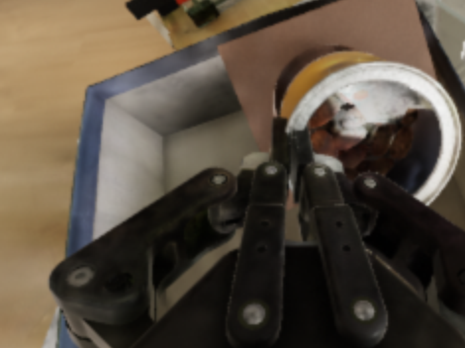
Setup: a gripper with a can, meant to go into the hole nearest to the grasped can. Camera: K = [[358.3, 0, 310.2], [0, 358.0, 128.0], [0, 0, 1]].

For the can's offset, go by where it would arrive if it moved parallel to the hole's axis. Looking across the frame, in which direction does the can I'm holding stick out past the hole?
To the right.

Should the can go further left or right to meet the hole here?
left

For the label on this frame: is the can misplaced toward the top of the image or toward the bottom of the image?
Bottom

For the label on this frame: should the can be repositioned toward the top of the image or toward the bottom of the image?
Top

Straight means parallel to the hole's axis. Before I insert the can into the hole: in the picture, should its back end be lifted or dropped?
Lifted

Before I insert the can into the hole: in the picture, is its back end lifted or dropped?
Dropped

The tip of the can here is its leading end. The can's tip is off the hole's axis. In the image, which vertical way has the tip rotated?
Up

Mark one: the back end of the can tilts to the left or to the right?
right

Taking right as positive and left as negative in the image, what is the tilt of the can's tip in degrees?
-5°

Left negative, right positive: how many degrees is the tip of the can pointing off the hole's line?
-5°
